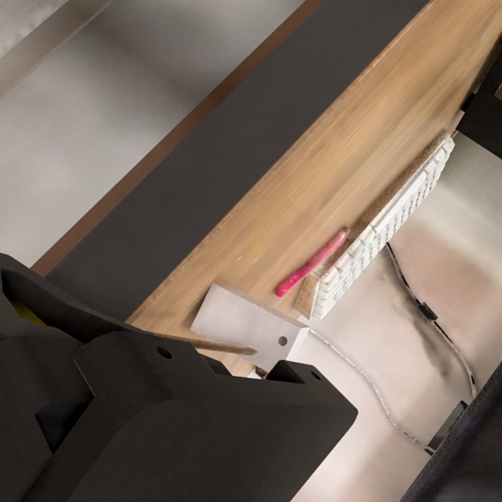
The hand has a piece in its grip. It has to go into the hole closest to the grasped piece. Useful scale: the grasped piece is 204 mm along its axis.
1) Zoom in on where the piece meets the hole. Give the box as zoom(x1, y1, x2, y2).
zoom(220, 310, 320, 410)
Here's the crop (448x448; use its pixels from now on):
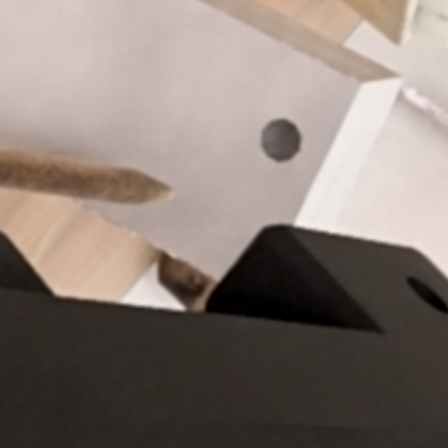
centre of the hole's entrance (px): [280, 140]
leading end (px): [168, 192]
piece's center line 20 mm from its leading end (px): [76, 178]
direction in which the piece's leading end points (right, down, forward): [0.52, 0.24, 0.82]

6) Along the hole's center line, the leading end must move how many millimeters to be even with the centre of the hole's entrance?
Hard to tell when looking along the axis: about 8 to 39 mm. A side view would settle it.
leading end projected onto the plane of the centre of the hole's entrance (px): [208, 180]

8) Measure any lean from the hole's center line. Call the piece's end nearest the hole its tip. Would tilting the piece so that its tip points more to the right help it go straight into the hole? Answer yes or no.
no

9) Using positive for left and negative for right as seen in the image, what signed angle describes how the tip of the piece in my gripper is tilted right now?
-18°

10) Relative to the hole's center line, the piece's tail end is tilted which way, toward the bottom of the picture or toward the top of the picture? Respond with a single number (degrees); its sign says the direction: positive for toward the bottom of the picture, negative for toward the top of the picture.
-8

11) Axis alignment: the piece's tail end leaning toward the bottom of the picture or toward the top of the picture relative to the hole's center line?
up

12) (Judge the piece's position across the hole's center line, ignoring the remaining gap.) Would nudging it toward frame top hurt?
No

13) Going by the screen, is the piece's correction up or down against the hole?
The correction is up on the screen.

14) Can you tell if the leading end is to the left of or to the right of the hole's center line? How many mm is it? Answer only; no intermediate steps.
9.4 mm left

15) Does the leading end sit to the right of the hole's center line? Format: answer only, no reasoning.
no
